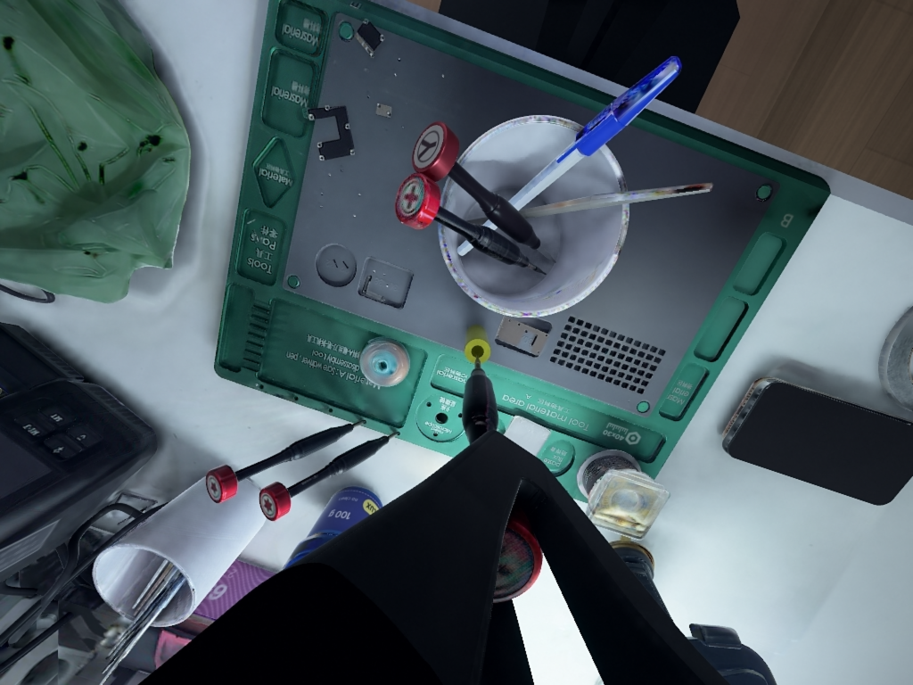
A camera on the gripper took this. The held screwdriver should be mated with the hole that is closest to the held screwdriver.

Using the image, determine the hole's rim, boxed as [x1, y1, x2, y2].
[471, 345, 484, 357]
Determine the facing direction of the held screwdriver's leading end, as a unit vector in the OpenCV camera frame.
[0.06, -0.22, 0.97]
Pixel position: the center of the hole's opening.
(477, 351)
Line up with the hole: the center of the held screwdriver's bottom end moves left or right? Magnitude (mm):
Right, 0.3 mm
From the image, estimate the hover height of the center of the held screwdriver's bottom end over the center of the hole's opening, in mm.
3.2 mm
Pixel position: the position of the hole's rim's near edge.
(477, 345)
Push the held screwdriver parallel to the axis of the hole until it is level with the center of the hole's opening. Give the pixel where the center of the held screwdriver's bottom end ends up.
(477, 354)
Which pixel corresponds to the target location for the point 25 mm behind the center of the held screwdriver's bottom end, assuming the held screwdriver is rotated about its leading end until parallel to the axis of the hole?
(478, 368)
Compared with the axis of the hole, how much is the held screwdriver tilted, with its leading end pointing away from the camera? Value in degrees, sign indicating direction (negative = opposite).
1
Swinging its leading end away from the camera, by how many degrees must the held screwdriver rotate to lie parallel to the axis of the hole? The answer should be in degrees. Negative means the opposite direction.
-1
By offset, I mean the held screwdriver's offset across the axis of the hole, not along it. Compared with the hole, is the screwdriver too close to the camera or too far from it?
Too far
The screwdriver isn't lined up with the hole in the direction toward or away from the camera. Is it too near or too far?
Too far
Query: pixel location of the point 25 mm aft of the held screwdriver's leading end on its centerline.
(477, 368)
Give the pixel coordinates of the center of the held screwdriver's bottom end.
(477, 355)
